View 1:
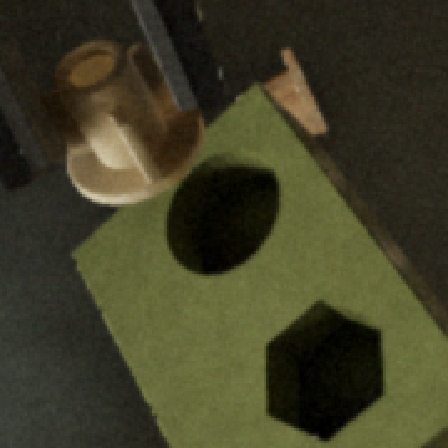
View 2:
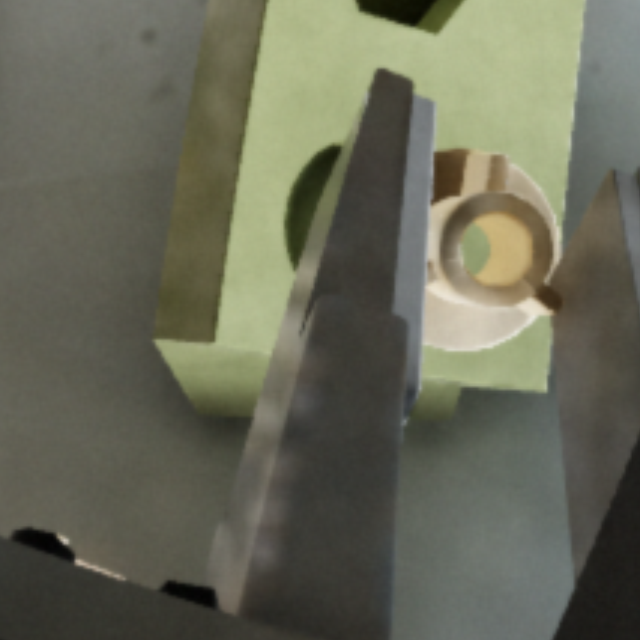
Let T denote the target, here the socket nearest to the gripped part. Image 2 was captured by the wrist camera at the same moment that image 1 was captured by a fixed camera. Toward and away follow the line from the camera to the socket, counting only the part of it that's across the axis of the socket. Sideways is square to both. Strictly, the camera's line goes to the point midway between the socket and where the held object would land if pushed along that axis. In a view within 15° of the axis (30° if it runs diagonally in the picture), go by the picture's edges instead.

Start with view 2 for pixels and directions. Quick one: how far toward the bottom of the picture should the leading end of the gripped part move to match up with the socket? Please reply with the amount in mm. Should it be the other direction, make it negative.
-3.6
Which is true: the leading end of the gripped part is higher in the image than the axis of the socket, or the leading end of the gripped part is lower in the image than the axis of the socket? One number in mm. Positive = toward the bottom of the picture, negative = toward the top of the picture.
3.6
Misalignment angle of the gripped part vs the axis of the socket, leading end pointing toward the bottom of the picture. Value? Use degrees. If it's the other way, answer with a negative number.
-1
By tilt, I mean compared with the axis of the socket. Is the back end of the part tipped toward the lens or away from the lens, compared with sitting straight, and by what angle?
Toward the lens, 19°
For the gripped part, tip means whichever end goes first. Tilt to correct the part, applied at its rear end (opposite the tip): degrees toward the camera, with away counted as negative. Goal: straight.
-19°
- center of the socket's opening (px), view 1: (221, 211)
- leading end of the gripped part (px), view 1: (138, 151)
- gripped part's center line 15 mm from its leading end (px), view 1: (100, 84)
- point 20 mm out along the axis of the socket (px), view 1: (155, 164)
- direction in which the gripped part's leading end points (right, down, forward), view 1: [0.23, 0.53, 0.82]
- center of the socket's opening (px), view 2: (370, 229)
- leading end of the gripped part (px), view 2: (458, 249)
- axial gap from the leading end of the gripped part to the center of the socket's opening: 21.4 mm
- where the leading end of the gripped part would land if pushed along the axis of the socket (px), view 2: (373, 256)
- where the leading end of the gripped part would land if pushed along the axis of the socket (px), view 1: (209, 202)
